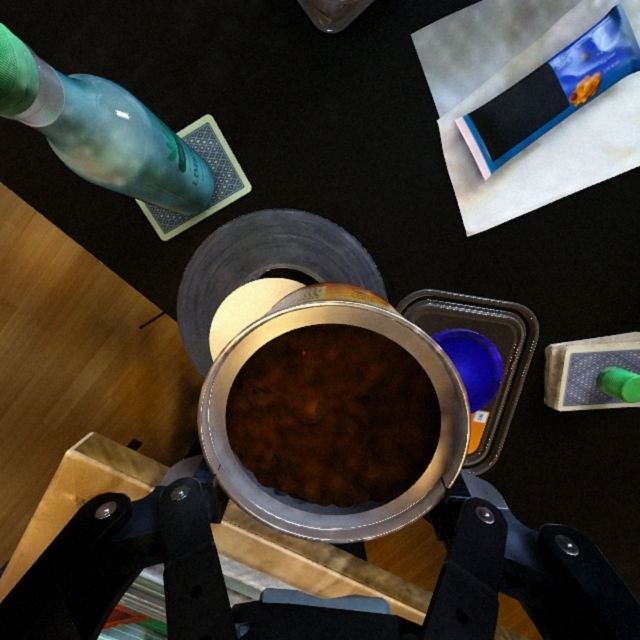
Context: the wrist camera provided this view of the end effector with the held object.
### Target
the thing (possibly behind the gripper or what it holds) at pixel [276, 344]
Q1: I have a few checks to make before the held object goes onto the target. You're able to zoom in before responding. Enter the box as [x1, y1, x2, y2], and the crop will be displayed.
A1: [210, 80, 600, 470]
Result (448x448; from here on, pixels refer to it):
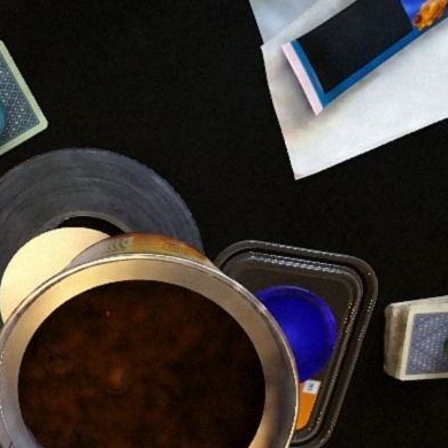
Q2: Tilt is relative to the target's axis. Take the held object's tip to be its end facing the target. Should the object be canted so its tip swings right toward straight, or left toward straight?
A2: Left
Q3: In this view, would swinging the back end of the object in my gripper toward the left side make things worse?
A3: Yes
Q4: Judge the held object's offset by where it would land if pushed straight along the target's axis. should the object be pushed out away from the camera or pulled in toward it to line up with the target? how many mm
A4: pulled in toward the camera, 5 mm
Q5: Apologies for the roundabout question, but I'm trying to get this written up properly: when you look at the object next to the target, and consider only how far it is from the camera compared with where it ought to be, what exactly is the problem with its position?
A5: It's too far from the camera
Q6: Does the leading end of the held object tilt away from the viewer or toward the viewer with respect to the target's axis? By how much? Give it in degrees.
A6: 1° toward
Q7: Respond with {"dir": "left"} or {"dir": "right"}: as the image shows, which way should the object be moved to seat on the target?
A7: {"dir": "left"}
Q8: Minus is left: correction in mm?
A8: -30 mm
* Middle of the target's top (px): [76, 304]
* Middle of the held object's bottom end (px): [140, 324]
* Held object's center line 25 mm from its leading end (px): [140, 349]
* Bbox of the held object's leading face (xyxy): [48, 232, 234, 406]
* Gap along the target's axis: 7 mm
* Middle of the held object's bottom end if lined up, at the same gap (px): [74, 308]
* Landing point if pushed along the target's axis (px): [139, 319]
